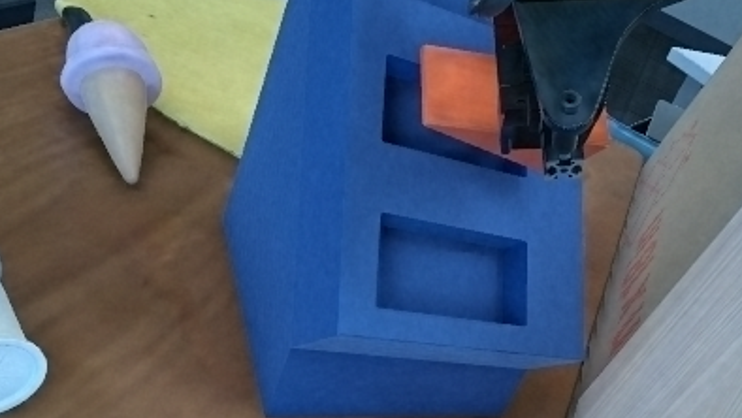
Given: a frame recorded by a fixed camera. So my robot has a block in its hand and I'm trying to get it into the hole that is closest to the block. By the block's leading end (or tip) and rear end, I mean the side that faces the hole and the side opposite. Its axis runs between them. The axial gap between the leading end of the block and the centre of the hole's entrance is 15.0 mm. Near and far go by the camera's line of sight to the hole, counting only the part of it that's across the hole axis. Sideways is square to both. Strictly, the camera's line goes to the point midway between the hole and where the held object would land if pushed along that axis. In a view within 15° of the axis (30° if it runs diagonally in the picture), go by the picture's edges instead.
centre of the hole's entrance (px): (459, 118)
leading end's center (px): (488, 115)
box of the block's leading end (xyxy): [418, 46, 553, 178]
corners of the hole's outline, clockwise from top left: (385, 52), (527, 98), (527, 178), (381, 141)
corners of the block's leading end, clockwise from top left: (418, 46), (545, 106), (553, 178), (422, 126)
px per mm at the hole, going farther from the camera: 2.2
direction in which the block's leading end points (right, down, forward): [-0.69, 0.32, 0.65]
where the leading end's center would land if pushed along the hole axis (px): (463, 129)
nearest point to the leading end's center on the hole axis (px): (484, 104)

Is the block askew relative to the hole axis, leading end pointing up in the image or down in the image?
down

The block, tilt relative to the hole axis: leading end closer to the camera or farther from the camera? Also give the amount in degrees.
closer, 11°

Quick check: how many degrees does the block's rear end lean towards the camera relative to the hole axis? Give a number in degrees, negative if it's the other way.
-11

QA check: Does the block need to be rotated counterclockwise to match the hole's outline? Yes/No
Yes
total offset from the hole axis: 4.0 mm
